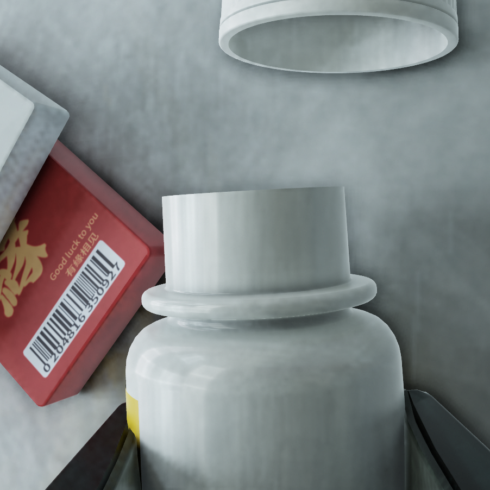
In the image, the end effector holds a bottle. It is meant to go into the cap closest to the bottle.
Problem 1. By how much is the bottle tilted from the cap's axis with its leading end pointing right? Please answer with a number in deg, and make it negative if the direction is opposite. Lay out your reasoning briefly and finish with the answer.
Leading end at (252, 191)
30 mm back along its center line: (265, 417)
If it were straight, that would be at (245, 419)
The difference has a component of 19.4 px right
At about 7.55 px/mm, that's 19.4 / 7.55 = 2.6 mm
Its rear end leans asin(2.6 / 30) = 5° that way, so its leading end points left
=> -5
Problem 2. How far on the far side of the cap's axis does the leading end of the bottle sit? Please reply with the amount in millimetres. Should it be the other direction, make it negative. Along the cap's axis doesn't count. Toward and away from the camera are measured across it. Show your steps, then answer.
Leading end at (252, 191), cap at (335, 47)
Gap along the axis ≈ 20.4 mm
Pushed straight in, it lands at (256, 47)
Its miss has a component of 0.2 px away from the camera
Scale that way ≈ 1.85 px/mm
Offset = 0.2 / 1.85 = 0.1 mm
=> 0.1
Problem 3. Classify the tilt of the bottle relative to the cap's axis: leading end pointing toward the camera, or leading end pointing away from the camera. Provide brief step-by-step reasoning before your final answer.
Leading end at (252, 191)
30 mm back along its center line: (265, 417)
If it were straight, that would be at (245, 419)
The difference has a component of 2.3 px away from the camera
At about 2.12 px/mm, that's 2.3 / 2.12 = 1.1 mm
Its rear end leans asin(1.1 / 30) = 2° that way, so its leading end points toward the camera
=> Toward
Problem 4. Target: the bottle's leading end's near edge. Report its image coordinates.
(246, 190)
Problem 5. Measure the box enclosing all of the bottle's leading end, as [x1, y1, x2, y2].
[162, 186, 343, 196]
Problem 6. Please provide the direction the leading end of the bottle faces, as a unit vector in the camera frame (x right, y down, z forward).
[-0.05, -0.99, 0.09]
